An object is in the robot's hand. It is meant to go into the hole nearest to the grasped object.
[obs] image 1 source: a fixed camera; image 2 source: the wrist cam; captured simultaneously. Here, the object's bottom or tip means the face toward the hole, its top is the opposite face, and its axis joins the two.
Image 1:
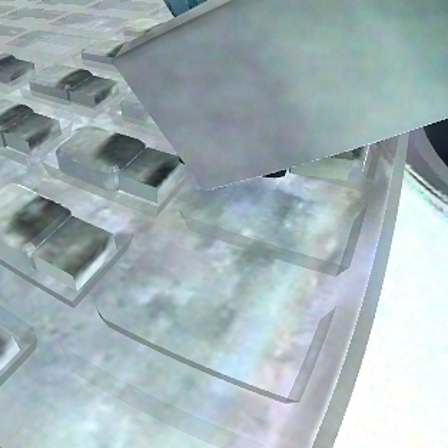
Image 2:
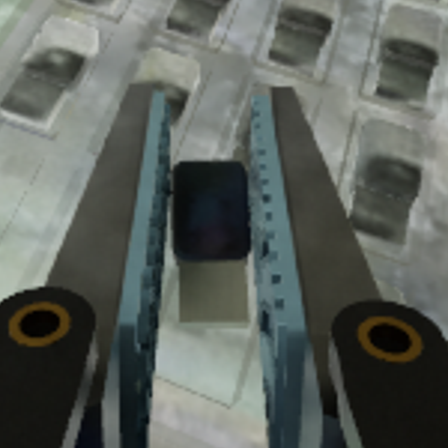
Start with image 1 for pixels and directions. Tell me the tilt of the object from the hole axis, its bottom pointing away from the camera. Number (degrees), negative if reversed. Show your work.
If it were straight, the object would be seen about 56° from end-on
It's seen about 51° from end-on
Its top leans 56 - 51 = 5° toward the camera, so its bottom points away from the camera
So: +5
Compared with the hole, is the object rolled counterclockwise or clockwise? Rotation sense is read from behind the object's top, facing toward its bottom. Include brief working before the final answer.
Across its bottom, its midline runs from [180, 142] to [339, 163]
Matched to the hole, that would run from [189, 126] to [338, 182]
So it's rolled about 20° counterclockwise
So: Counterclockwise
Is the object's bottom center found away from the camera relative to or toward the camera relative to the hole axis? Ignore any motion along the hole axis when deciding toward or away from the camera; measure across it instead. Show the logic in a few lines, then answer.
Image 1: bottom at [261, 153], hole at [276, 208]
Image 2: bottom at [211, 247], hole at [214, 299]
Let g be the gap along the axis, d the offset away from image 1's camera, and s the offset to the right in image 1
s ≈ -3.8 mm
In image 1 it looks 9.3 mm out along the axis: 0.75 g + 0.66 d + 0.02 s = 9.3
In image 2 it looks -2.5 mm across the axis (right is positive): 0.99 d + 0.17 s = -2.5
Solving: g = 14.1 mm, d = -1.9 mm
So: Toward
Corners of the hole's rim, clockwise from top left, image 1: [218, 160], [368, 200], [349, 267], [175, 212]
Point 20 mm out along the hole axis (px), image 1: [285, 120]
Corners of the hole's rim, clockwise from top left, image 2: [195, 206], [284, 238], [237, 410], [135, 368]
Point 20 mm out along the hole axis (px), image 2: [223, 253]
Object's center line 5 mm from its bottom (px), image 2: [211, 237]
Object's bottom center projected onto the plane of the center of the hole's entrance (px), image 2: [205, 279]
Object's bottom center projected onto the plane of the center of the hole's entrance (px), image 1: [256, 212]
